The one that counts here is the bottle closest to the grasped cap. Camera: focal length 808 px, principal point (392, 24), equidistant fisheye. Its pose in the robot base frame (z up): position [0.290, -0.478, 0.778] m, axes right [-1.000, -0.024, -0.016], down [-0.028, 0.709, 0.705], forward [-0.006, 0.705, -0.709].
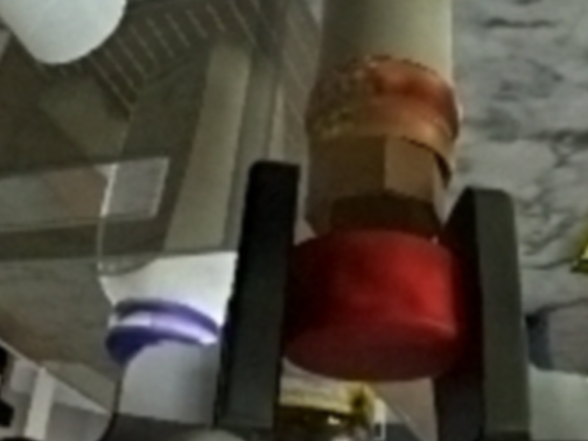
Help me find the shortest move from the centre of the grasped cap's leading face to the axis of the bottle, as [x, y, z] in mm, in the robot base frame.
[-0.4, 2.7, 0.0]
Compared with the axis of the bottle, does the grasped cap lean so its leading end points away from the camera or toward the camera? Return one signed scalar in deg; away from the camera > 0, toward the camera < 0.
0
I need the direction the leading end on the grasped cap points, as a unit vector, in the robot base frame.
[-0.01, 0.00, -1.00]
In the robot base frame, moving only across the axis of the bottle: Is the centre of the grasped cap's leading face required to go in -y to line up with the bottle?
no
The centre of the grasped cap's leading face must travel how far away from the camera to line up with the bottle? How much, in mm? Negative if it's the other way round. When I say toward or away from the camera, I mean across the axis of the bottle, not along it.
2.7
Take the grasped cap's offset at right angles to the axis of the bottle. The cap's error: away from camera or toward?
Toward the camera.
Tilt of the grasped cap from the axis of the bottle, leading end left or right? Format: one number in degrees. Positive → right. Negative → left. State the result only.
1
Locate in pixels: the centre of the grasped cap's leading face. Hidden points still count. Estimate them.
(369, 271)
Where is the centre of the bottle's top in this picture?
(374, 225)
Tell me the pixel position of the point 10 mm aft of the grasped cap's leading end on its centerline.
(366, 335)
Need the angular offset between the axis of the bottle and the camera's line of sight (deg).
59
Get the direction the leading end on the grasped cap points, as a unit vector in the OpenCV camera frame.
[0.03, -0.70, 0.71]
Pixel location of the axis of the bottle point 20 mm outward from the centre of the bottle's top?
(370, 346)
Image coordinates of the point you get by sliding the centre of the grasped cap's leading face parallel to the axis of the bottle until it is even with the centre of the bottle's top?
(371, 215)
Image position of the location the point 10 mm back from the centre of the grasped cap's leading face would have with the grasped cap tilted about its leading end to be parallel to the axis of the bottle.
(367, 335)
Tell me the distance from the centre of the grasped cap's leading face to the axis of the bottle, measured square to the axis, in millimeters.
2.7
